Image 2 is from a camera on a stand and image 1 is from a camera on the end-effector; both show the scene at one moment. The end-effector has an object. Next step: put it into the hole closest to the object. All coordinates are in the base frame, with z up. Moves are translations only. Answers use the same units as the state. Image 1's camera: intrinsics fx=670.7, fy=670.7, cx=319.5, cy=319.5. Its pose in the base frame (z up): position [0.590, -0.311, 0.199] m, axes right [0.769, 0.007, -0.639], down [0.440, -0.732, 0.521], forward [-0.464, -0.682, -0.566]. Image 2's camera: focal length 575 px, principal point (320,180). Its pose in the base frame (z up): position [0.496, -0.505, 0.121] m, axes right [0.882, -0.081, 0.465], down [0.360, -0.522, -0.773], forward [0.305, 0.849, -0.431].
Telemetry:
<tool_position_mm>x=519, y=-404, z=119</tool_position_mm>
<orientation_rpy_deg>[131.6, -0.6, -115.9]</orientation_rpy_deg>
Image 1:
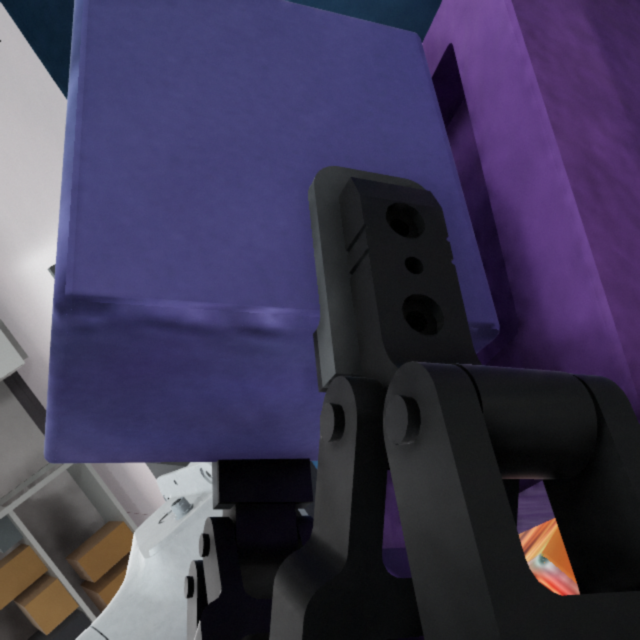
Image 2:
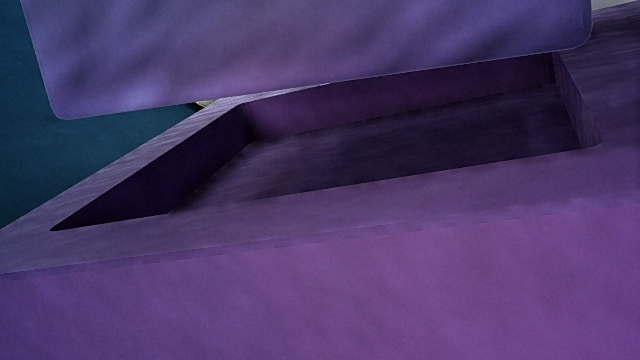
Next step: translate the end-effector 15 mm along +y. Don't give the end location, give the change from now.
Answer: x=0, y=15, z=0
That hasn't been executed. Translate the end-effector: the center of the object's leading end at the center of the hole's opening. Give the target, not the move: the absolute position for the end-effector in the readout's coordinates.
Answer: x=522, y=-409, z=111
